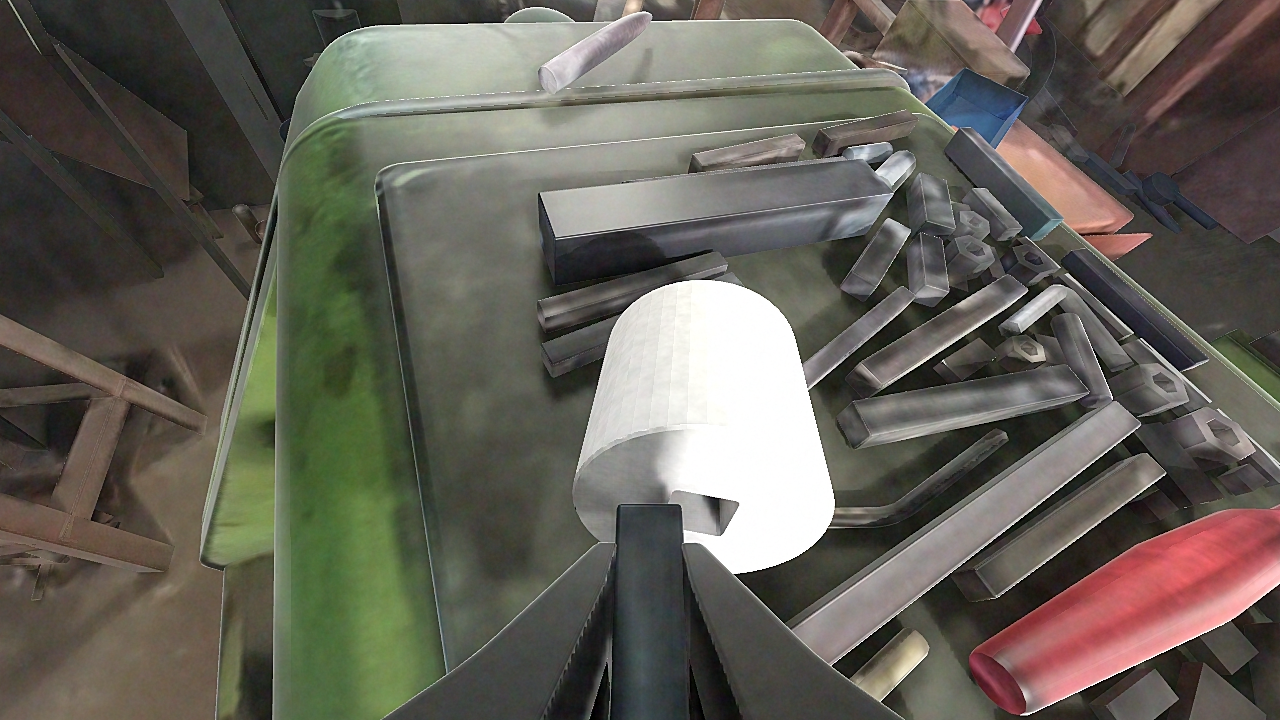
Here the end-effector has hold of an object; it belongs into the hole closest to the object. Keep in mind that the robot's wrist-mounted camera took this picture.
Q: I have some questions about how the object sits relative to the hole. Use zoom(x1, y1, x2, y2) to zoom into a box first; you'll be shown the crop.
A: zoom(450, 310, 860, 720)
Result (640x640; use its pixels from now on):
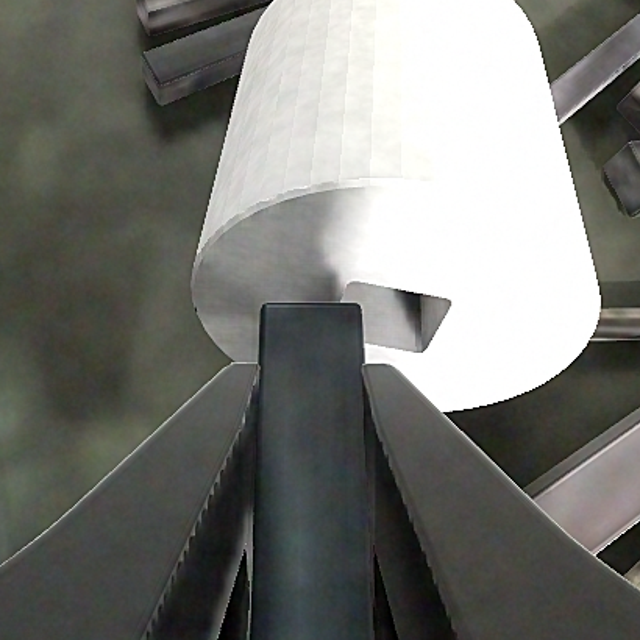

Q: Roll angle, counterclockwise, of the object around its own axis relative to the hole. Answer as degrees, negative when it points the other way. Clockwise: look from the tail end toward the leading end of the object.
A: +10

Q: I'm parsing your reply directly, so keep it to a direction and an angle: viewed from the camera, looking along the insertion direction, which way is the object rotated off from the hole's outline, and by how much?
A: counterclockwise 10°

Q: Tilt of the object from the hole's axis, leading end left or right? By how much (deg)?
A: 5° left

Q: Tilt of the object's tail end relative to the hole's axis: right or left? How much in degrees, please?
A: 5° right

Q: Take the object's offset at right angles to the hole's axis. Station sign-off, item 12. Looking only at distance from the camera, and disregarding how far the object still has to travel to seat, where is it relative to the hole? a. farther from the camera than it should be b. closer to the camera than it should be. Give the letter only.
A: b

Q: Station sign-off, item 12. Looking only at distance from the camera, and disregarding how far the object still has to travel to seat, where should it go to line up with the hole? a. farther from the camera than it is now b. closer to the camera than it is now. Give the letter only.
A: a

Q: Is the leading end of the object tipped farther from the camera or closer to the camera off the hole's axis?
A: Closer

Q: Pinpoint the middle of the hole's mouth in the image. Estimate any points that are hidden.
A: (388, 318)

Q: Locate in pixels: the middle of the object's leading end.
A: (311, 317)

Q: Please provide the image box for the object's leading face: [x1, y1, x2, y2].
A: [259, 299, 363, 333]

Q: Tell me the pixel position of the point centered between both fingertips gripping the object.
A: (310, 423)

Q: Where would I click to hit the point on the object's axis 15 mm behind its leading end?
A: (312, 487)

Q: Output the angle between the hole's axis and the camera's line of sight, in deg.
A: 58

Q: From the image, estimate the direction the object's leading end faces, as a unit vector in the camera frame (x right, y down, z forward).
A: [0.01, -0.80, 0.60]

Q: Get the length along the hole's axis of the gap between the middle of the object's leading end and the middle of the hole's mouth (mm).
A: 4

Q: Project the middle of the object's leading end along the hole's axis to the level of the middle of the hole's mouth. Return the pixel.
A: (314, 285)

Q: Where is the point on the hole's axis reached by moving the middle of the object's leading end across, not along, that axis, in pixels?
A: (388, 351)
